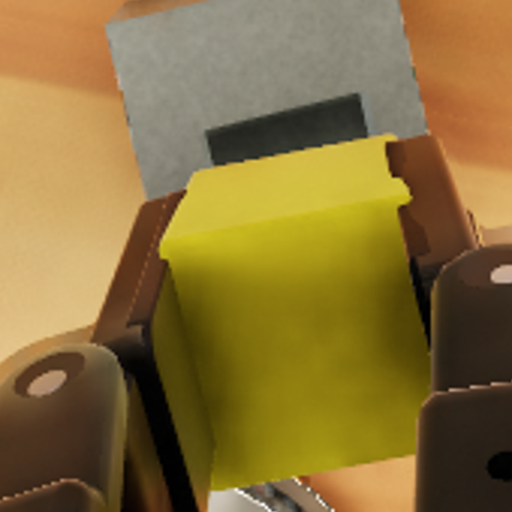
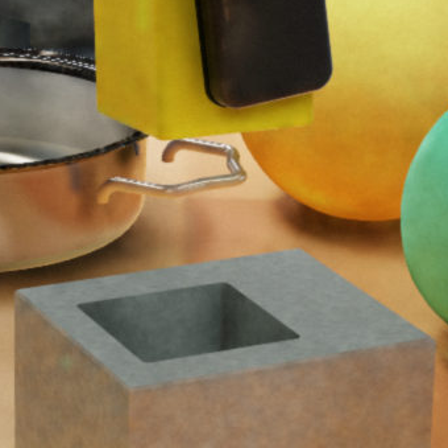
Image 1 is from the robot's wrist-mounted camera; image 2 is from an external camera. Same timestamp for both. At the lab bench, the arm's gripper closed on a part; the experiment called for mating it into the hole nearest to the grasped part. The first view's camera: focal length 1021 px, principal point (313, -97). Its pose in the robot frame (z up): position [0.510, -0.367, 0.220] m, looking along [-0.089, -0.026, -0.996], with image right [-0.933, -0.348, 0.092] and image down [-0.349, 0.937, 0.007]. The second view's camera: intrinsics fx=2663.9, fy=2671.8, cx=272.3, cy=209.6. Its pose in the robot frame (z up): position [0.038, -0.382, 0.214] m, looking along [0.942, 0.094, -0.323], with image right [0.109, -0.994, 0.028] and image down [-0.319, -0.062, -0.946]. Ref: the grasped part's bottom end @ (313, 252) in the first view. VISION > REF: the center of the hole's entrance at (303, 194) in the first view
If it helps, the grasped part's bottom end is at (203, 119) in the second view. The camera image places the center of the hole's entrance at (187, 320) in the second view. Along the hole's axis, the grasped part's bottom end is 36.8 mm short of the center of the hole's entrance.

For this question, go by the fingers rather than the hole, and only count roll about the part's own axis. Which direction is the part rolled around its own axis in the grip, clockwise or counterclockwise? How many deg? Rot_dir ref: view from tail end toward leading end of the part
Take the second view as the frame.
clockwise, 2.7 degrees

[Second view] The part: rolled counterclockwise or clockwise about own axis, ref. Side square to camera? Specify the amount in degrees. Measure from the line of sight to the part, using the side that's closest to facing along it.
counterclockwise, 23.8 degrees

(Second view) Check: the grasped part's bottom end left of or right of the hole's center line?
right

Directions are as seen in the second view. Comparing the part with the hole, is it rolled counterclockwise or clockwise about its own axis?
clockwise

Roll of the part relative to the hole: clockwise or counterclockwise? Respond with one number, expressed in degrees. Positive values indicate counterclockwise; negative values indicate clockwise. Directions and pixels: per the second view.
-1.7

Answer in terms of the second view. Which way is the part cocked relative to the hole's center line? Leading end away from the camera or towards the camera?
towards

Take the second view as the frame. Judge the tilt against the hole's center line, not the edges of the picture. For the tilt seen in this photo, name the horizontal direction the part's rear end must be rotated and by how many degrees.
Right, 2.3°

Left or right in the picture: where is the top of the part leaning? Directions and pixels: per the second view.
Left

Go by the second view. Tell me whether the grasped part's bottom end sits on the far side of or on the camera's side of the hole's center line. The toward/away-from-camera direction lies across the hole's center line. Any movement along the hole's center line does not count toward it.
far side

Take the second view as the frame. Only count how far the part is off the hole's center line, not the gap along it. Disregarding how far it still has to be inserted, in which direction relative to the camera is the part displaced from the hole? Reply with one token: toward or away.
away
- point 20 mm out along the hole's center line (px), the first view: (313, 231)
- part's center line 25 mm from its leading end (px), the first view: (309, 330)
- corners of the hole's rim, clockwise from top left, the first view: (198, 132), (367, 89), (405, 256), (237, 300)
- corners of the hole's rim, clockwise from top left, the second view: (74, 304), (226, 281), (302, 337), (144, 363)
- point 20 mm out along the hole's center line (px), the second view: (189, 214)
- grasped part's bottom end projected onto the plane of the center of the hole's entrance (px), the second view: (199, 316)
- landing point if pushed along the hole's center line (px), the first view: (294, 179)

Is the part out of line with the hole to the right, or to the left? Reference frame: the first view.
left

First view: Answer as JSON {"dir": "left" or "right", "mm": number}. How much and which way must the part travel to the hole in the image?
{"dir": "right", "mm": 0.8}
